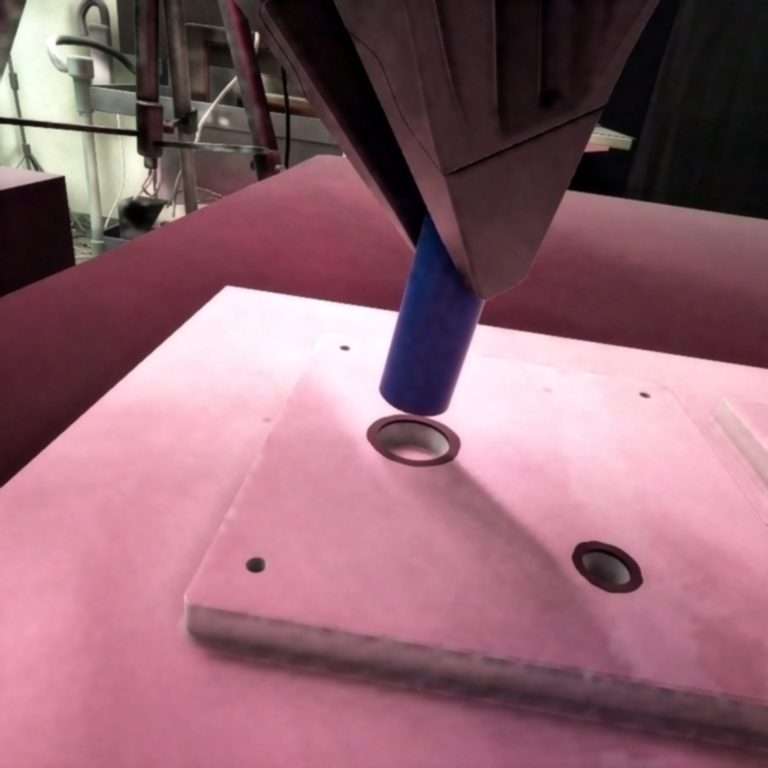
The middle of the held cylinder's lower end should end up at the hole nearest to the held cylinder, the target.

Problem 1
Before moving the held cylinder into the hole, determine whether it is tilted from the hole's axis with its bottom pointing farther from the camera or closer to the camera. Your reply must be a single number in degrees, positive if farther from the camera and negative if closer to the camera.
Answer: 1

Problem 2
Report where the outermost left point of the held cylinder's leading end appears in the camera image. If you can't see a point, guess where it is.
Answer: (378, 387)

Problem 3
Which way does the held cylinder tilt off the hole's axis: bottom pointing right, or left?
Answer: Left

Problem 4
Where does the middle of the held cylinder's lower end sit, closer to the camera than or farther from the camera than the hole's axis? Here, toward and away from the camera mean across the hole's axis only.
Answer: Closer

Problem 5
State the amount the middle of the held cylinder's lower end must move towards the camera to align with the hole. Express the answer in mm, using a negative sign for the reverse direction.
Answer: -2.2

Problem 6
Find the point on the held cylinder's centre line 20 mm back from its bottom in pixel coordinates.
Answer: (438, 316)

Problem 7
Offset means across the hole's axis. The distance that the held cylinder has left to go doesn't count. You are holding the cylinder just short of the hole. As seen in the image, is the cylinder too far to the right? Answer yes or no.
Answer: No

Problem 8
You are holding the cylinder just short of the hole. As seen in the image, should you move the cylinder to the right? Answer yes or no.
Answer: Yes

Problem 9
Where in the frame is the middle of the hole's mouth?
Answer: (413, 438)

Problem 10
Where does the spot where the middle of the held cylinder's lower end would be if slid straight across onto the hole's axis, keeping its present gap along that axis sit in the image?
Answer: (421, 393)

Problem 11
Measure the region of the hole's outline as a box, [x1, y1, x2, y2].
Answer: [377, 419, 449, 460]

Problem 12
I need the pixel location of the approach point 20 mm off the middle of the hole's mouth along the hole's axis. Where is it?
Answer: (426, 362)

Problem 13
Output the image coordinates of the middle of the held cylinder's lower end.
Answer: (413, 397)

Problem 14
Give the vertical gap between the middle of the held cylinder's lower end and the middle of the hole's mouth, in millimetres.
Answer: 12.1
